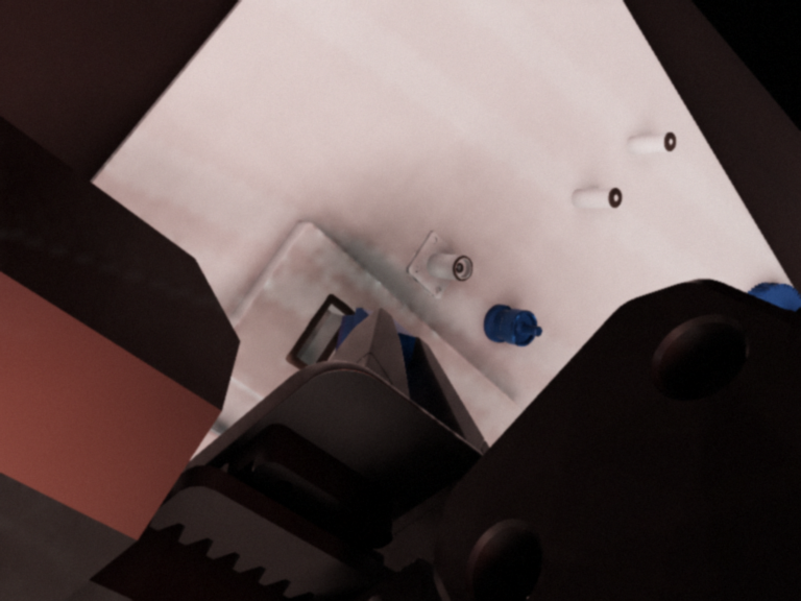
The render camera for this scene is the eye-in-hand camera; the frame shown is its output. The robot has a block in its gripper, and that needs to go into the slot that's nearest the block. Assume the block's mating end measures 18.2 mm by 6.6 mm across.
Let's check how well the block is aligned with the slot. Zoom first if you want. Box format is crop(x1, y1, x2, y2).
crop(250, 270, 390, 410)
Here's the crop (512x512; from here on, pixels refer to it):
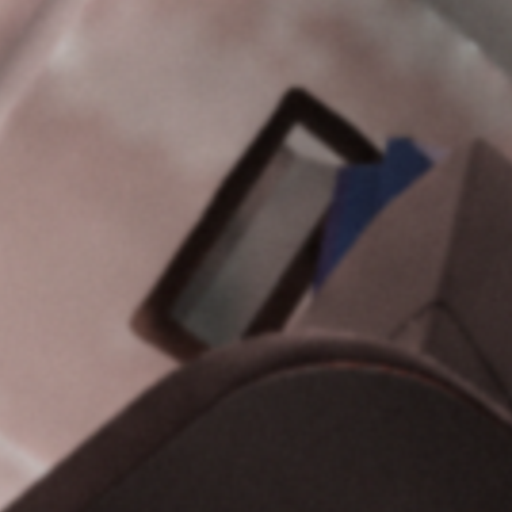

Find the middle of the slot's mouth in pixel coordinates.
(264, 240)

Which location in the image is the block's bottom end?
(352, 294)

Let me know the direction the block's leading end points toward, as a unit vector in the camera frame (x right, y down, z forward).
[-0.54, 0.04, 0.84]

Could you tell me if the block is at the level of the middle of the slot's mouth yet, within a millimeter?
No

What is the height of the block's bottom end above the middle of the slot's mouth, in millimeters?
21.7 mm

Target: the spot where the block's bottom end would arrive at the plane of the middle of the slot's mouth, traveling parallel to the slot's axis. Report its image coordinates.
(222, 248)

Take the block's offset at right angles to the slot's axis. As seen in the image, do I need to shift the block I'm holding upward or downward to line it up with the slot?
upward

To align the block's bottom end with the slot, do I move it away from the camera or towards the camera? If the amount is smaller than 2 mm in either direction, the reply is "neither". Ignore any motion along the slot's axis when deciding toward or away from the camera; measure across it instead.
Away

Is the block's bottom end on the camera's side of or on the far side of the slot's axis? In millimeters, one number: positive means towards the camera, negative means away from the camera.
3.5

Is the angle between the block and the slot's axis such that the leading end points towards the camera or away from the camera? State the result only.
Away

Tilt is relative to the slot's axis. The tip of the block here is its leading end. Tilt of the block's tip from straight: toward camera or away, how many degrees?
Away, 4.1°

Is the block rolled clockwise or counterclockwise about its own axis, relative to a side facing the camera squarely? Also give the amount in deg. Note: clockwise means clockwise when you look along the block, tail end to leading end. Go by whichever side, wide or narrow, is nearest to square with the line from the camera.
Clockwise, 10.6 degrees

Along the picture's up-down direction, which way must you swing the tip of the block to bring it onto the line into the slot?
Upward

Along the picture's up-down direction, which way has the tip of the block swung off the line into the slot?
Downward

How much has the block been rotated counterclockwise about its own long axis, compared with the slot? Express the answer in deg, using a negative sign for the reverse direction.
20.1
